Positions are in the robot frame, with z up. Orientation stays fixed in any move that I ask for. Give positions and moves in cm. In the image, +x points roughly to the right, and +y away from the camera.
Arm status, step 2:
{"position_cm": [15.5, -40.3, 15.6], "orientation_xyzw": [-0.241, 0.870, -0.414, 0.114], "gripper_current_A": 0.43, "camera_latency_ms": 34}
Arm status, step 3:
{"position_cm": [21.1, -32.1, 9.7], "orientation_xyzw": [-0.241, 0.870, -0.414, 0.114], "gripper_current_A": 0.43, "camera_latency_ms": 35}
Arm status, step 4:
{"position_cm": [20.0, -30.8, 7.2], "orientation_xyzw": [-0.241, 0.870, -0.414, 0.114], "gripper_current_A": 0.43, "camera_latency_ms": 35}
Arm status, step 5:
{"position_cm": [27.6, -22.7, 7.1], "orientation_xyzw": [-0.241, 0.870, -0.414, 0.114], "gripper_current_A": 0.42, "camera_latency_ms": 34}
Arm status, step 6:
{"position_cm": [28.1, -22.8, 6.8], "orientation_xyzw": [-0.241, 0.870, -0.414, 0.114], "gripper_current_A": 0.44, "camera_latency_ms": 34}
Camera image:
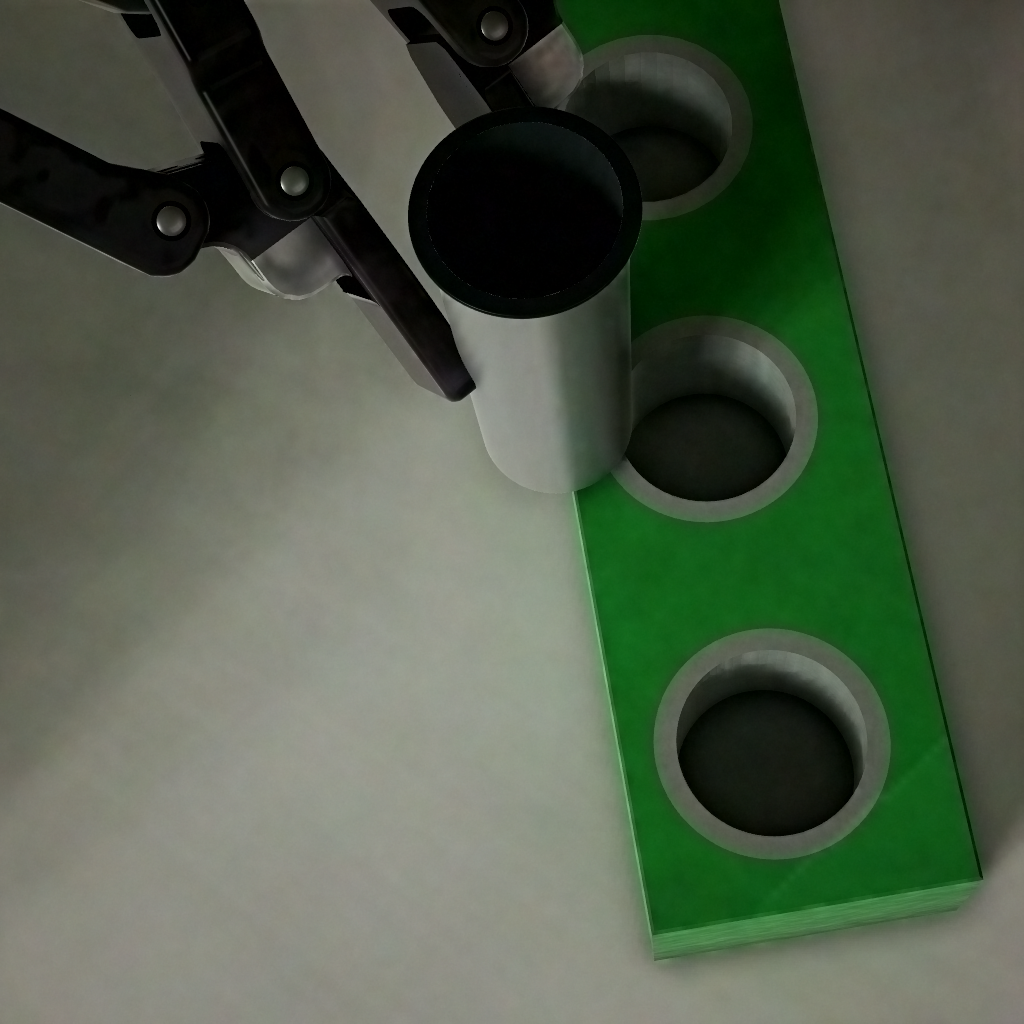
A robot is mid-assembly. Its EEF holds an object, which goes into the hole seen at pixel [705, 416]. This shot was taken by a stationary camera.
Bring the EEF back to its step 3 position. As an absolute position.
[21.1, -32.1, 9.7]
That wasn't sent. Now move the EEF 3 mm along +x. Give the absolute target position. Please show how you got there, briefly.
Now at [28.1, -22.8, 6.8]
Move by [0.3, 0.0, 0.0]
x: 28.1 + 0.3 = 28.4
y: -22.8 + 0.0 = -22.8
z: 6.8 + 0.0 = 6.8
=> [28.4, -22.8, 6.8]
